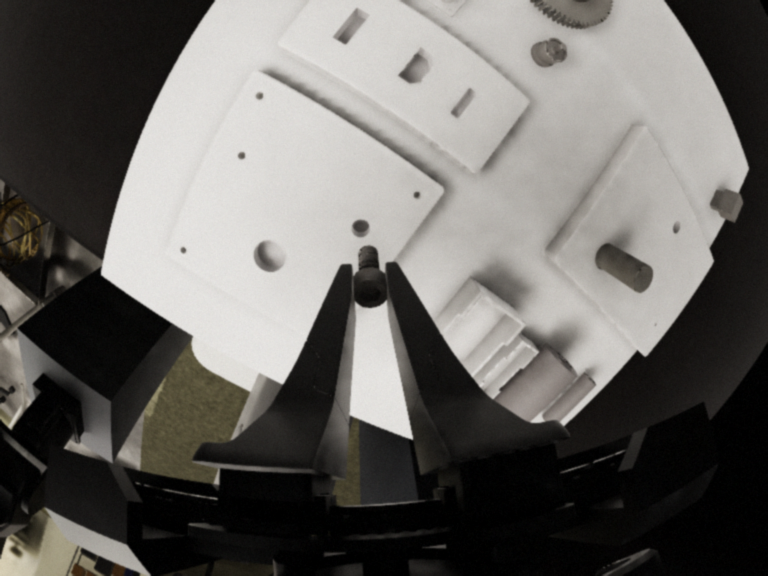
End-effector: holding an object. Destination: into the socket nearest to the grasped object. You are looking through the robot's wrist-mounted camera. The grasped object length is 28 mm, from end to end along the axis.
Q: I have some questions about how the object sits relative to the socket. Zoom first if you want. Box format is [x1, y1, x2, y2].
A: [310, 210, 430, 330]
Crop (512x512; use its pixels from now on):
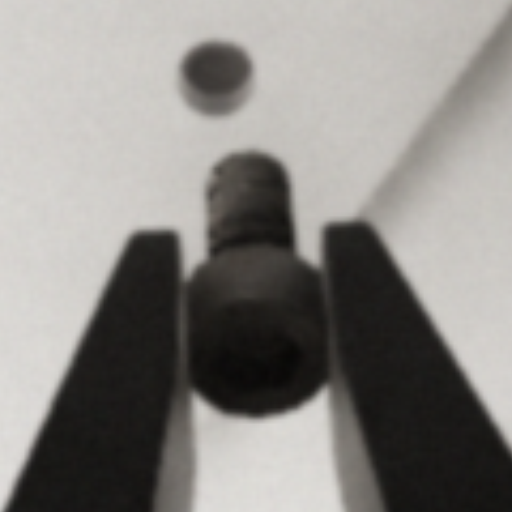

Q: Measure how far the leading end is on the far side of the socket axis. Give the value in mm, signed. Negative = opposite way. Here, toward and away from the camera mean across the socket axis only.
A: 3.8

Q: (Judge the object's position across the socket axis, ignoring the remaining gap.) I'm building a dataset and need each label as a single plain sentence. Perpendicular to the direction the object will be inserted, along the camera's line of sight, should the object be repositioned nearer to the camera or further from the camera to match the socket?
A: It should be repositioned nearer to the camera.

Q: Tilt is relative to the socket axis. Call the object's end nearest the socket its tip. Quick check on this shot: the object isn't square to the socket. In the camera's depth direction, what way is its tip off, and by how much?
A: Toward the camera, 12°

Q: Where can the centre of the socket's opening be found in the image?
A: (216, 79)

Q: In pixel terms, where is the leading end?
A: (247, 183)

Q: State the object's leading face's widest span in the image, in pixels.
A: 83

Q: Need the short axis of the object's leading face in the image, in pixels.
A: 71

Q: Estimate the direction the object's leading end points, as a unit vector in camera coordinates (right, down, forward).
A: [-0.07, -0.60, 0.80]

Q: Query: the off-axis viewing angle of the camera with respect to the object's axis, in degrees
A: 31

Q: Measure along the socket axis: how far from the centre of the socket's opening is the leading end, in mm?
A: Can't tell exactly from nearly end-on: about 20 to 37 mm. A look from the side would help.

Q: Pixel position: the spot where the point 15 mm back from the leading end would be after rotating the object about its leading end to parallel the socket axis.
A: (251, 238)
